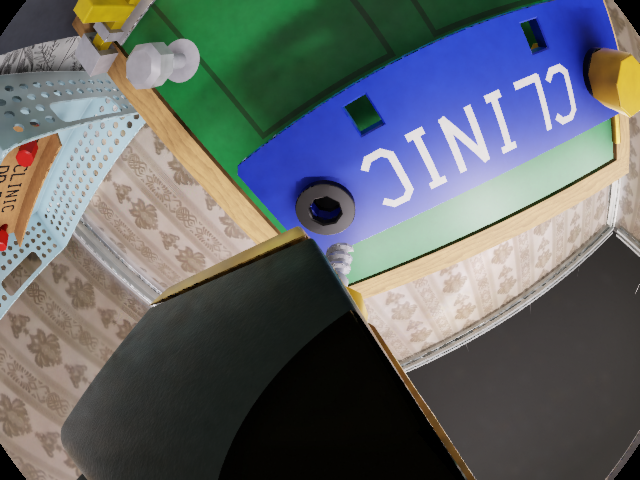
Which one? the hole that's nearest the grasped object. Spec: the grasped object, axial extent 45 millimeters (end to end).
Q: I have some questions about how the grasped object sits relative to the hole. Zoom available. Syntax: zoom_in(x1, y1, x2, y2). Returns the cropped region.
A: zoom_in(280, 180, 390, 290)
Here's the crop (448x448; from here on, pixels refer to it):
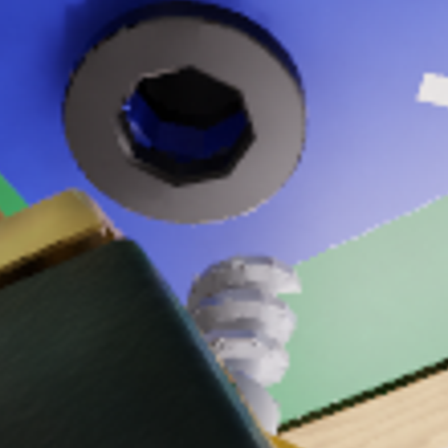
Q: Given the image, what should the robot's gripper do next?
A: Tilt the grasped object's tail end 6.5° right, pivoting on its leading end. Move the grasped object 7.6 mm left and 9.8 mm toward the camera. Then push it straight in.
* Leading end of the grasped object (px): (248, 277)
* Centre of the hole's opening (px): (183, 128)
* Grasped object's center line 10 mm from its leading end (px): (231, 348)
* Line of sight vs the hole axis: 32.6°
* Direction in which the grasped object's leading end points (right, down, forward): [0.21, -0.61, 0.77]
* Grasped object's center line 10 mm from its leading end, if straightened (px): (244, 350)
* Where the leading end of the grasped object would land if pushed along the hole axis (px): (251, 216)
